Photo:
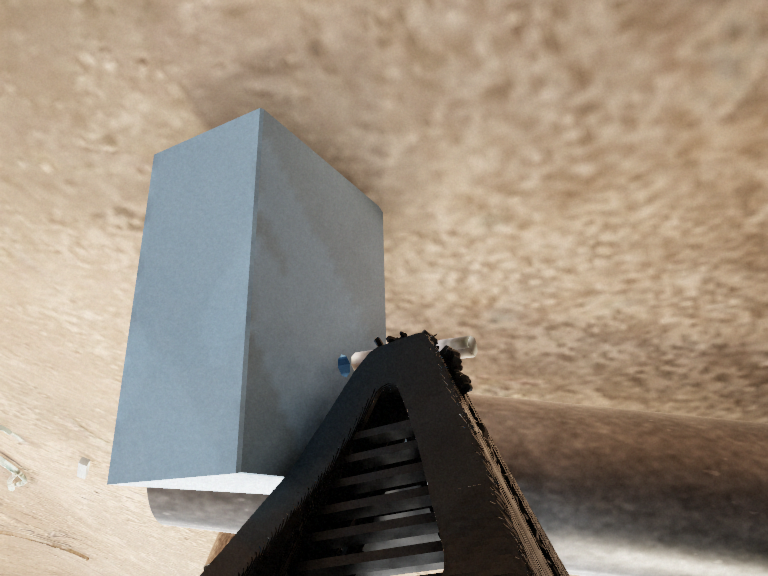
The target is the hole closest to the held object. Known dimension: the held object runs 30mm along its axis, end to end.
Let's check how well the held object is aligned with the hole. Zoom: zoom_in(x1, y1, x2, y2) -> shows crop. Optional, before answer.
zoom_in(300, 320, 400, 420)
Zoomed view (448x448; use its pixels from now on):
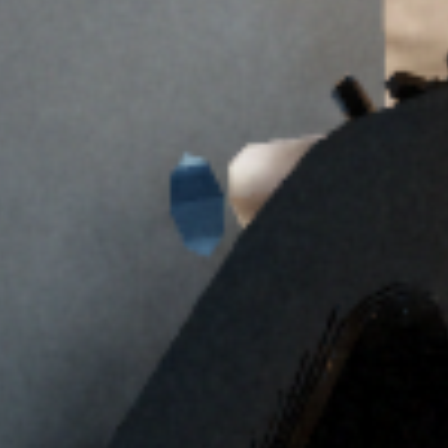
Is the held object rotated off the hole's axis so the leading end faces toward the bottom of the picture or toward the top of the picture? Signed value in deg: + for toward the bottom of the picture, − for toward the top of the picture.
-2
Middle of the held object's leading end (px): [249, 190]
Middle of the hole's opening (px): [197, 204]
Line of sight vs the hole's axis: 58°
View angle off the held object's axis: 56°
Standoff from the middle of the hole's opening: 3.3 mm
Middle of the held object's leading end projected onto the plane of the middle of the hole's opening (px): [195, 199]
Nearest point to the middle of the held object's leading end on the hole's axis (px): [251, 195]
